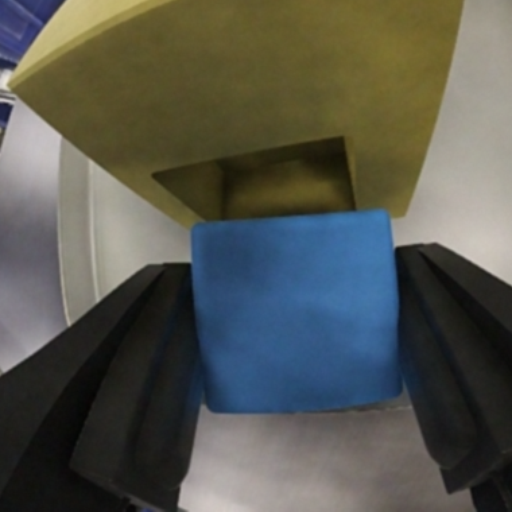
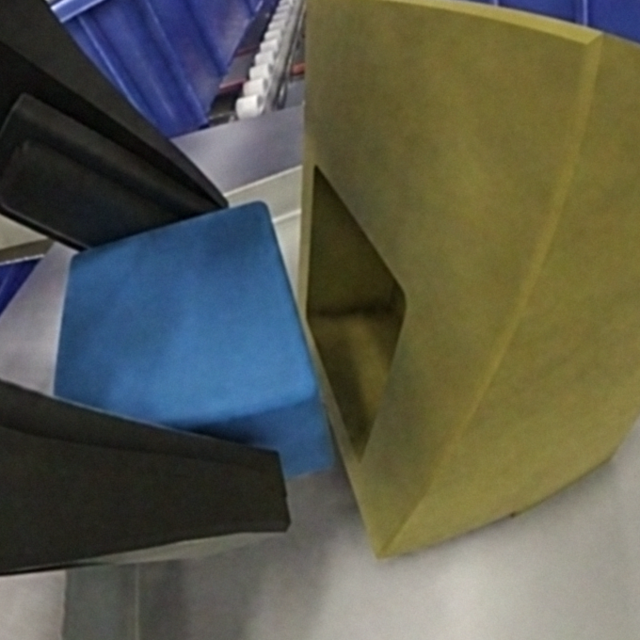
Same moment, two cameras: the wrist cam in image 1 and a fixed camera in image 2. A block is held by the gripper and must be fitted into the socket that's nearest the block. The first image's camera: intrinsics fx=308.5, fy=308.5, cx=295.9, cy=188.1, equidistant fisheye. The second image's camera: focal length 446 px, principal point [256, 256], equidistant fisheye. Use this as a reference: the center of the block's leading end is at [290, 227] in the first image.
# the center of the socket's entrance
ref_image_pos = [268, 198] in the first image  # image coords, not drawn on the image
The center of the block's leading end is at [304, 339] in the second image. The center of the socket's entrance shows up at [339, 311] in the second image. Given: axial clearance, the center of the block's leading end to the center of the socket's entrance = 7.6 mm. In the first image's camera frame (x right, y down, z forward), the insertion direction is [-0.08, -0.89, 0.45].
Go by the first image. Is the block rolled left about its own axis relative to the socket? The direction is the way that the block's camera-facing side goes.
No
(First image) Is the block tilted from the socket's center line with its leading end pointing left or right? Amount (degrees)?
1° left
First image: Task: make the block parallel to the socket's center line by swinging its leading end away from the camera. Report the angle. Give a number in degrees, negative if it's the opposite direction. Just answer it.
+13
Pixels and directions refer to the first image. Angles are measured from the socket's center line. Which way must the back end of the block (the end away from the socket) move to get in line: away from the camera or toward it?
Toward it
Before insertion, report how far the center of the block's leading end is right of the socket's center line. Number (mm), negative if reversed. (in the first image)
+4.6
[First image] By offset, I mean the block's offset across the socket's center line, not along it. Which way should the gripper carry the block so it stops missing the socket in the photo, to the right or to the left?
It should carry it to the left.
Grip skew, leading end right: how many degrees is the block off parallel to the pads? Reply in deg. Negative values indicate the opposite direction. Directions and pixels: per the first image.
0
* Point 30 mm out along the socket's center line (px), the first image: [275, 325]
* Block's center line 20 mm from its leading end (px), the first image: [296, 312]
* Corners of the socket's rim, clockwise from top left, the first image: [147, 173], [352, 134], [357, 215], [222, 234]
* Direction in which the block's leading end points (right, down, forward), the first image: [-0.08, -0.97, 0.24]
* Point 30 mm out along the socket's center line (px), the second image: [172, 332]
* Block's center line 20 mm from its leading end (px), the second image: [193, 367]
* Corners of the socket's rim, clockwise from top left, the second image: [314, 161], [408, 298], [359, 467], [305, 317]
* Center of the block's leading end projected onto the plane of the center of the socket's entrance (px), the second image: [346, 333]
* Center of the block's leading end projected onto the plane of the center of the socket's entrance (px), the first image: [287, 197]
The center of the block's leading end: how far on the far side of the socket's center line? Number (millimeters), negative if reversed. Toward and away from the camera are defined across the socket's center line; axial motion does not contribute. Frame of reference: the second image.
-2.4
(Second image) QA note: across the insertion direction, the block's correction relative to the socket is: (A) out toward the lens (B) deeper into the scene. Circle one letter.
B
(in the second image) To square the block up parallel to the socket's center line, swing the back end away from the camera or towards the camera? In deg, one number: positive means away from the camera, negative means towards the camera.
-11
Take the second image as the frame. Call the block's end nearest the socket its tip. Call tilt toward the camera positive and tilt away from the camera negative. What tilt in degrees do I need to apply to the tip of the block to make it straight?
-11°
